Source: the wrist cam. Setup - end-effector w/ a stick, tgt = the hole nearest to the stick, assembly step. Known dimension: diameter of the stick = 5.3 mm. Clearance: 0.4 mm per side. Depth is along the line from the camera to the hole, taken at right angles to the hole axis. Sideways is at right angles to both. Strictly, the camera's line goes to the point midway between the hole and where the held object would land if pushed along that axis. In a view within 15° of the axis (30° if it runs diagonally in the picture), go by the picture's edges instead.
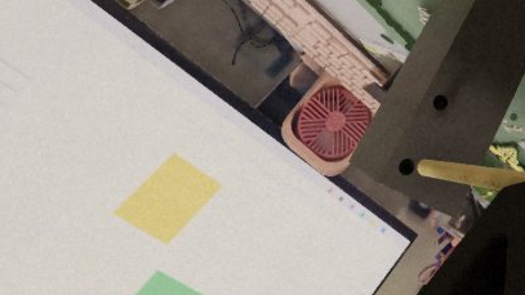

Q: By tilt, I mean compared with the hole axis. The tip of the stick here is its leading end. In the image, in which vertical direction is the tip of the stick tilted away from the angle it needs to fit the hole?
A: Down

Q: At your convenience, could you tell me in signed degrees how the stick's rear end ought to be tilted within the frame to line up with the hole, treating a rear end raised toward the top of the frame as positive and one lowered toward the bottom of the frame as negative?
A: -7°

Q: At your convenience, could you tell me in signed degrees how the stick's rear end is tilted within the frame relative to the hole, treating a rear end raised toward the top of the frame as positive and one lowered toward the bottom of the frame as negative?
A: +7°

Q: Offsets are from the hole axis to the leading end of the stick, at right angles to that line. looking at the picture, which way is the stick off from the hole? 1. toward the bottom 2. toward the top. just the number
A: 2

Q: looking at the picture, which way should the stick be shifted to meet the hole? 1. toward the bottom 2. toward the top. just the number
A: 1
